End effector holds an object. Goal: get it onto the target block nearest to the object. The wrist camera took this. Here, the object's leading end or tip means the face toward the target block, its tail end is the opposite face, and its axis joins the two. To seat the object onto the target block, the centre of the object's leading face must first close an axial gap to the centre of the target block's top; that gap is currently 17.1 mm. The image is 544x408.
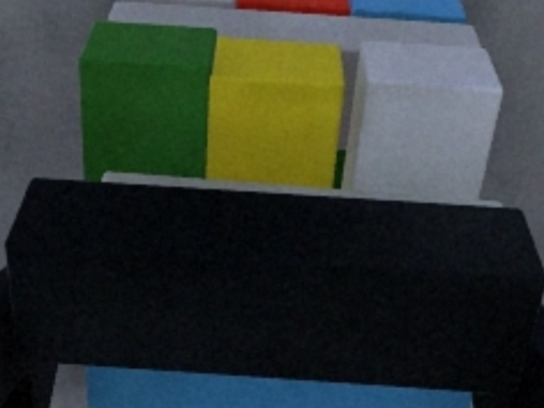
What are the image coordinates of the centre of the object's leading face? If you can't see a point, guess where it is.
(270, 249)
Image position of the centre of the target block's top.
(273, 133)
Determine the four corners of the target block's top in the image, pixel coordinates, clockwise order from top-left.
(207, 74), (348, 83), (335, 189), (203, 180)
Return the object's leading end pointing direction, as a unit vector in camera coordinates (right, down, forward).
[0.05, -0.46, 0.89]
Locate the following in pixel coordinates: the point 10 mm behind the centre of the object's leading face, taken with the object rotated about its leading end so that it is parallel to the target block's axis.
(269, 321)
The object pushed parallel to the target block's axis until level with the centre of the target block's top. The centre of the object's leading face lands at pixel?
(272, 153)
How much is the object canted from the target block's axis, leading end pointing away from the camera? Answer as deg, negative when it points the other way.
0
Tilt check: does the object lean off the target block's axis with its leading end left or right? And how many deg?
0°
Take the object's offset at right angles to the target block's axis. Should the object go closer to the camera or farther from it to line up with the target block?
Closer
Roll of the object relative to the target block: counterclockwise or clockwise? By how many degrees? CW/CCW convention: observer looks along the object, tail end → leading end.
Counterclockwise, 1°
